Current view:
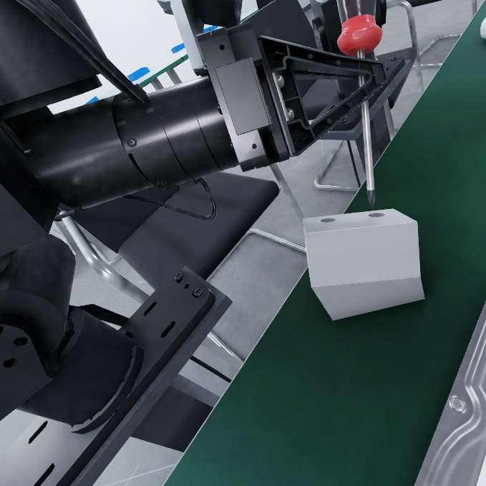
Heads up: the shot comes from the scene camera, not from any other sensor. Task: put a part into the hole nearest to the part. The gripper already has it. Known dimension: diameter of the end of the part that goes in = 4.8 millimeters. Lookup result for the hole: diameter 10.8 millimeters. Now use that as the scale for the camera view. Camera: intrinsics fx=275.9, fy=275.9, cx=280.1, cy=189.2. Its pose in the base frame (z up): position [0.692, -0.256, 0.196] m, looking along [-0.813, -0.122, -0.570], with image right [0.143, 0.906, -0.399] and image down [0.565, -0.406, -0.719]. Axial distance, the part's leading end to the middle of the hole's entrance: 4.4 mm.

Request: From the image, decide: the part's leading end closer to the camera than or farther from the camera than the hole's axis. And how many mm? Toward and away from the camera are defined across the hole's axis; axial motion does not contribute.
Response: Can't tell exactly from this view: somewhere between 11.0 mm closer and 1.0 mm farther. I'd look again from closer, or from another side.
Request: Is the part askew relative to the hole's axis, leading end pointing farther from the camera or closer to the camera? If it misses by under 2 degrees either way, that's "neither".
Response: neither
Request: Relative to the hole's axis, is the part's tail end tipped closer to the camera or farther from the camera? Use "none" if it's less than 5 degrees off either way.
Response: none
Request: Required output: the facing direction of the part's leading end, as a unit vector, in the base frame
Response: [0.48, -0.32, -0.82]
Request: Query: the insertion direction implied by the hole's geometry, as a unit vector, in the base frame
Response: [0.47, -0.31, -0.83]
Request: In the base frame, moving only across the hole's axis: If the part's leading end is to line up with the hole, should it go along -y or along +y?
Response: +y
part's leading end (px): (372, 209)
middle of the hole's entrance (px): (376, 215)
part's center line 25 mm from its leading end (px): (370, 173)
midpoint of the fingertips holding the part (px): (378, 74)
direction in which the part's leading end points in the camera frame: [0.10, 0.99, 0.12]
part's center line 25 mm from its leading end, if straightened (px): (369, 173)
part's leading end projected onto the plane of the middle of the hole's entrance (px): (372, 216)
